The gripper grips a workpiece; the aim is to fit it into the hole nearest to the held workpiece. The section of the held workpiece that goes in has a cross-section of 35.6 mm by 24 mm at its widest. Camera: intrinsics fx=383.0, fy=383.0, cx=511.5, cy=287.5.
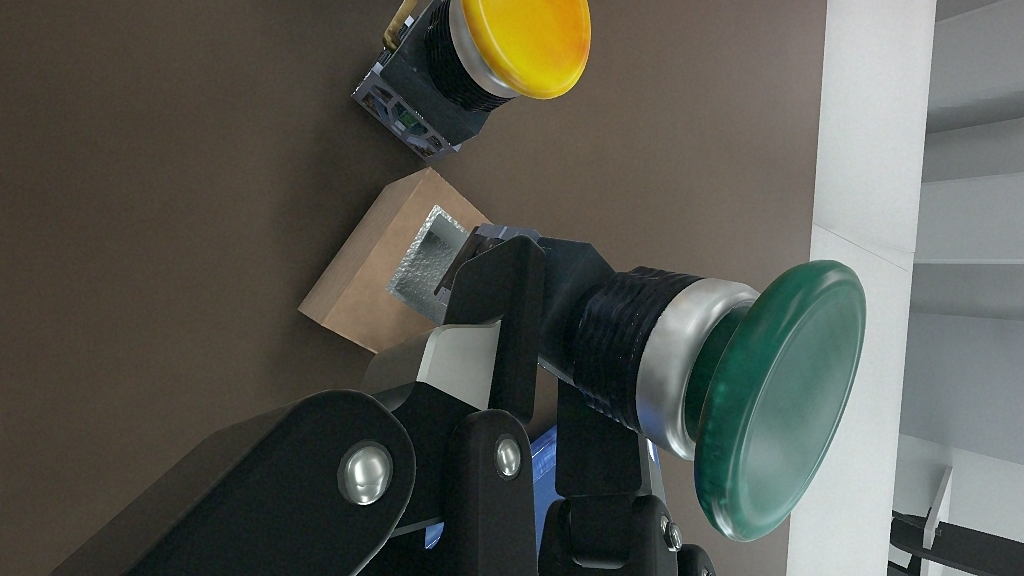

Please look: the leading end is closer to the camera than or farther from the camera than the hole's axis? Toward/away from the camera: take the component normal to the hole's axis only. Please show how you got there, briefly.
Leading end at [495, 291], hole at [462, 284]
Gap along the axis ≈ 16.3 mm
Pushed straight in, it lands at [467, 287]
Its miss has a component of 5.0 px farther from the camera
Scale that way ≈ 2.66 px/mm
Offset = 5.0 / 2.66 = 1.9 mm
Final answer: farther
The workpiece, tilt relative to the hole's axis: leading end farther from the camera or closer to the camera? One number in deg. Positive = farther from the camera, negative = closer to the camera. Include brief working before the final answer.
If it were straight, the workpiece would be seen about 35° from end-on
It's seen about 34° from end-on
Its tail end leans 35 - 34 = 1° closer to the camera, so its leading end points farther from the camera
Final answer: 1
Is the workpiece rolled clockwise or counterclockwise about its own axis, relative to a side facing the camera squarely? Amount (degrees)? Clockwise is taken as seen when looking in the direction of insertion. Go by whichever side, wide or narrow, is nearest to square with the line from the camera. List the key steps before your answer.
Across its leading end, its midline runs from [475, 323] to [515, 260]
Square to the camera, that would run from [481, 326] to [509, 256]
So it's rolled about 13° clockwise
Final answer: clockwise, 13 deg
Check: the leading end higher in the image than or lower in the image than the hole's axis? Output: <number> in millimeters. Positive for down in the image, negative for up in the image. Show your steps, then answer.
Leading end at [495, 291], hole at [462, 284]
Gap along the axis ≈ 16.3 mm
Pushed straight in, it lands at [467, 287]
Its miss has a component of 3.0 px down in the image
Scale that way ≈ 3.07 px/mm
Offset = 3.0 / 3.07 = 1.0 mm
Final answer: 1.0
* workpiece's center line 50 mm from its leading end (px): [634, 346]
